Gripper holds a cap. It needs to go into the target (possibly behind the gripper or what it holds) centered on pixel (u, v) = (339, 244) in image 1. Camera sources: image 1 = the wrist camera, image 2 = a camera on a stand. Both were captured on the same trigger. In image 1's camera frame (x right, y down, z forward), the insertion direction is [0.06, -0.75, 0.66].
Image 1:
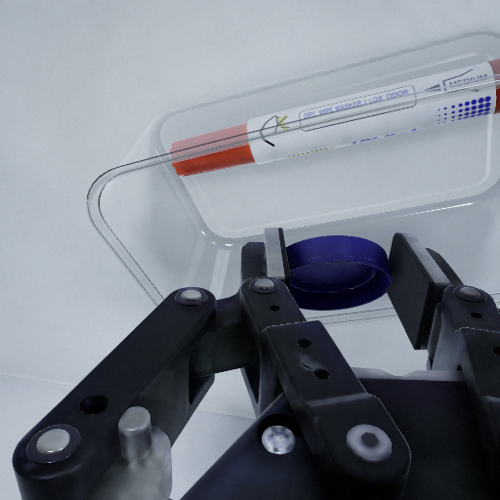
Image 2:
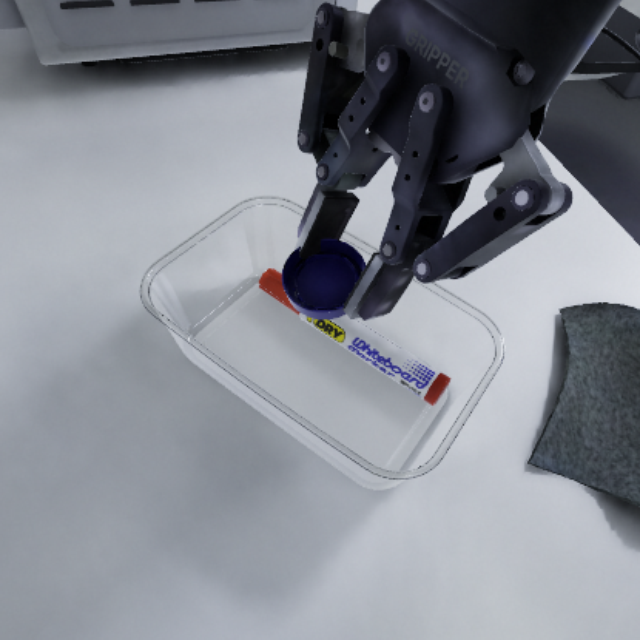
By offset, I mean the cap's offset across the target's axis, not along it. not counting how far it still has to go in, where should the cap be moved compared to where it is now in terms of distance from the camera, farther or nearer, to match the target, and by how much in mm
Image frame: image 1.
farther, 5.1 mm

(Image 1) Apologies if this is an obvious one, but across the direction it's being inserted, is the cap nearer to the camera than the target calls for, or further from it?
nearer

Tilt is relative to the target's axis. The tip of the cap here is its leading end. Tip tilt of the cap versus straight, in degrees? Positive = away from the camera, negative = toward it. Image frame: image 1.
-13°
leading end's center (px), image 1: (328, 264)
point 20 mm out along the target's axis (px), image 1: (343, 286)
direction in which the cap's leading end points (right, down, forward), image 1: [0.00, -0.87, 0.49]
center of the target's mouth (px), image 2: (324, 310)
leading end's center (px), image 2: (326, 283)
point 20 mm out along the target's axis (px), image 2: (325, 285)
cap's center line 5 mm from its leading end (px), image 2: (325, 278)
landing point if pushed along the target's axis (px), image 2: (325, 300)
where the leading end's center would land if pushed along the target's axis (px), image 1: (326, 236)
